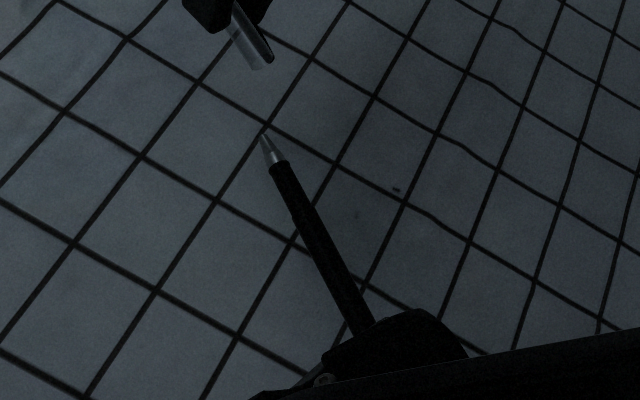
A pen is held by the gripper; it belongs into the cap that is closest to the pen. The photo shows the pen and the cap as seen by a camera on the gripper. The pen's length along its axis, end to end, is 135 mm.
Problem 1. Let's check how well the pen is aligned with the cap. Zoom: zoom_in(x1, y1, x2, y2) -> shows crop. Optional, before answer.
zoom_in(150, 40, 360, 250)
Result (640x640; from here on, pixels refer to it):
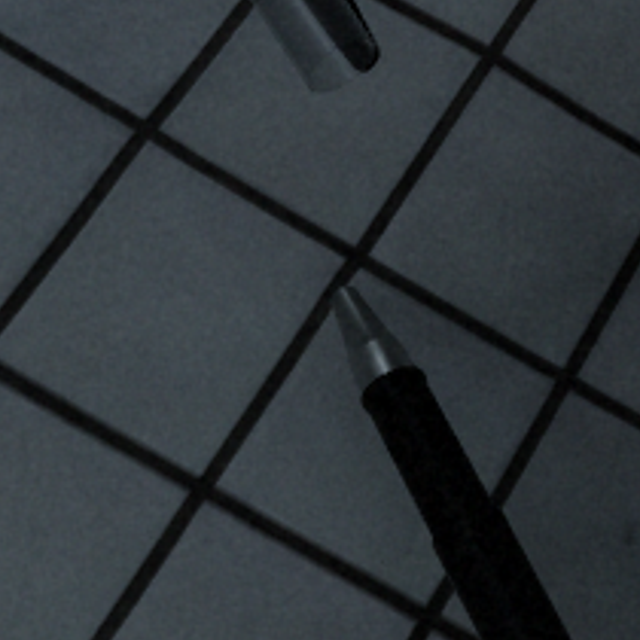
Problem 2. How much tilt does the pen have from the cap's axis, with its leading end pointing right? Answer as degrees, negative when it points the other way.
4
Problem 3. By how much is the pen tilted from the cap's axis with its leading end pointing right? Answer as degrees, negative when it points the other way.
4
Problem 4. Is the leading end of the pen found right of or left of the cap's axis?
left
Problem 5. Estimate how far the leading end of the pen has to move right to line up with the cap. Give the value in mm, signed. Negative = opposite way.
15.6
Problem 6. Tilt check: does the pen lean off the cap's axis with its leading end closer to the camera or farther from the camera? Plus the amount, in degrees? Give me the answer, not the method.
farther, 13°
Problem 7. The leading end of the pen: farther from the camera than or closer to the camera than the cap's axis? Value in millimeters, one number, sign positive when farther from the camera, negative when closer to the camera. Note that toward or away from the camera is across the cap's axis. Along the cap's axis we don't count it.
10.8
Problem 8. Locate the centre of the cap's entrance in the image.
x=341, y=66
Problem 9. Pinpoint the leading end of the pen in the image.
x=342, y=293
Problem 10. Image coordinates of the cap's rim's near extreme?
x=333, y=51
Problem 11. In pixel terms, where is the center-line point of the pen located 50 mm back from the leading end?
x=517, y=623
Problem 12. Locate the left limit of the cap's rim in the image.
x=311, y=87
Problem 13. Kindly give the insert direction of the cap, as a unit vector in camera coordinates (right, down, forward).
[-0.54, -0.82, 0.18]
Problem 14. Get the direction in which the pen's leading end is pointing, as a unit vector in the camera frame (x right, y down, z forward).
[-0.44, -0.80, 0.40]
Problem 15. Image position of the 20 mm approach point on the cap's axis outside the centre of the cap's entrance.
x=428, y=195
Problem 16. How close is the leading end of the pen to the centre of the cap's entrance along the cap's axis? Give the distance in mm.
20.5 mm
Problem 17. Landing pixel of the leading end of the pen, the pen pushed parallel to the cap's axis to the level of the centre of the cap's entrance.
x=259, y=167
